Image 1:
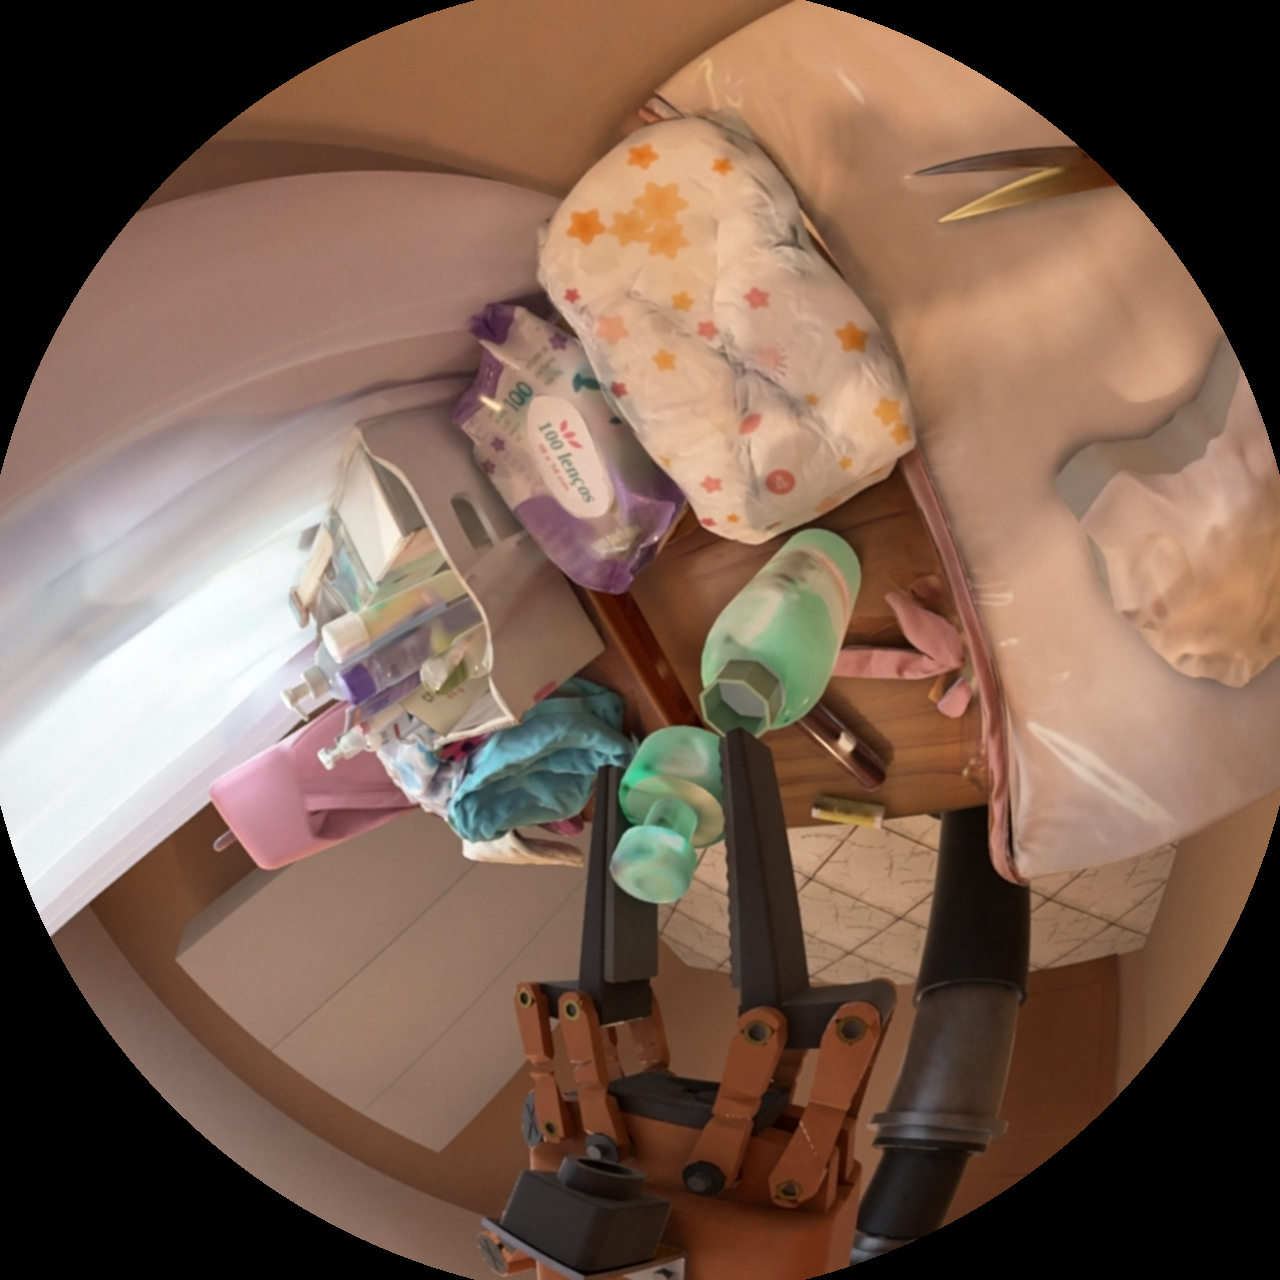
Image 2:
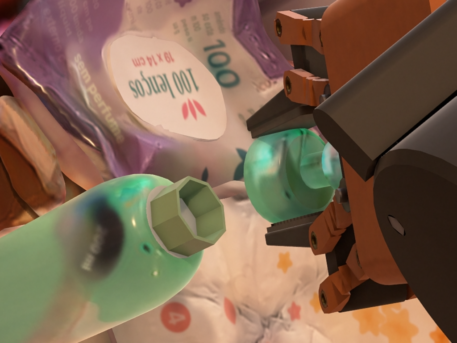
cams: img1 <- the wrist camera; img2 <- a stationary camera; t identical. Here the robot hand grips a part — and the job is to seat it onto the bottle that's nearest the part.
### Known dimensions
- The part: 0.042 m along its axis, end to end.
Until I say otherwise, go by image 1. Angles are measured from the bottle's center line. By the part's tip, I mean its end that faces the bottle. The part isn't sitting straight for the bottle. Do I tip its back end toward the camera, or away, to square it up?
Away
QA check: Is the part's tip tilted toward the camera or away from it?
The tip is tilted 7° away from the camera.
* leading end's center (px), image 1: (691, 770)
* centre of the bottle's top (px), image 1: (734, 711)
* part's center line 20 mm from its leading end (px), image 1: (672, 819)
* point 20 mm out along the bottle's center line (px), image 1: (711, 745)
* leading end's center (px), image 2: (273, 179)
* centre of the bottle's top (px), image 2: (201, 209)
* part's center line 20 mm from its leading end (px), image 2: (314, 170)
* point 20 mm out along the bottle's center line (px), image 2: (239, 191)
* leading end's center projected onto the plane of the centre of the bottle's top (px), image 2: (205, 212)
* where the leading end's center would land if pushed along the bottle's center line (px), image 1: (735, 706)
